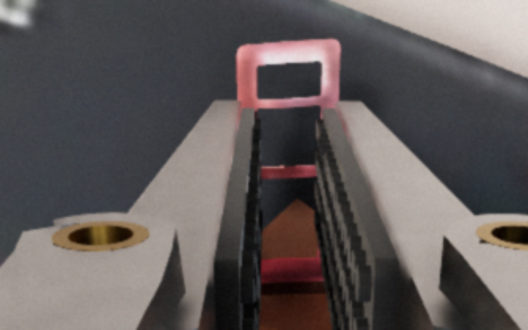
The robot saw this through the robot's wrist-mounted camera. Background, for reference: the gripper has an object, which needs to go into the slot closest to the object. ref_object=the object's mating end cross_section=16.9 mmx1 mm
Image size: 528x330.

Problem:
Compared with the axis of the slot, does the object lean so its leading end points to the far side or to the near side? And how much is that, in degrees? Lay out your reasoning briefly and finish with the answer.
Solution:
If it were straight, the object would be seen about 63° from end-on
It's seen about 72° from end-on
Its rear end leans 72 - 63 = 9° to the far side, so its leading end points to the near side
Answer: Near side, 9°

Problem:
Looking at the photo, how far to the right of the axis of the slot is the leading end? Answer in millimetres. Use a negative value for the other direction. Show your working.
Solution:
Leading end at [286, 282], slot at [307, 287]
Gap along the axis ≈ 2.0 mm
Pushed straight in, it lands at [286, 293]
Its miss has a component of 21.3 px left
Scale that way ≈ 5.66 px/mm
Offset = 21.3 / 5.66 = 3.8 mm
Answer: -3.8

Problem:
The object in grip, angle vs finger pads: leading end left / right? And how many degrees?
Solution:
Right, 1°

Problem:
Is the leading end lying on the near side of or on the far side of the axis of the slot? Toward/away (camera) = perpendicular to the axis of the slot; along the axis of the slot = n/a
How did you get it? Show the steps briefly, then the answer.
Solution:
Leading end at [286, 282], slot at [307, 287]
Gap along the axis ≈ 2.0 mm
Pushed straight in, it lands at [286, 293]
Its miss has a component of 5.9 px to the near side
Scale that way ≈ 2.66 px/mm
Offset = 5.9 / 2.66 = 2.2 mm
Answer: Near side

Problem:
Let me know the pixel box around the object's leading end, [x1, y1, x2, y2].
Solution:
[239, 281, 332, 284]

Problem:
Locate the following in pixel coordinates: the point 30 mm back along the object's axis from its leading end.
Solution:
[282, 103]

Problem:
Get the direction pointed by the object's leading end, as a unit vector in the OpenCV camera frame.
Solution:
[0.00, 0.92, 0.39]

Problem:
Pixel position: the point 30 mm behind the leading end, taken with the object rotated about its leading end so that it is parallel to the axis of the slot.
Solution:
[283, 109]
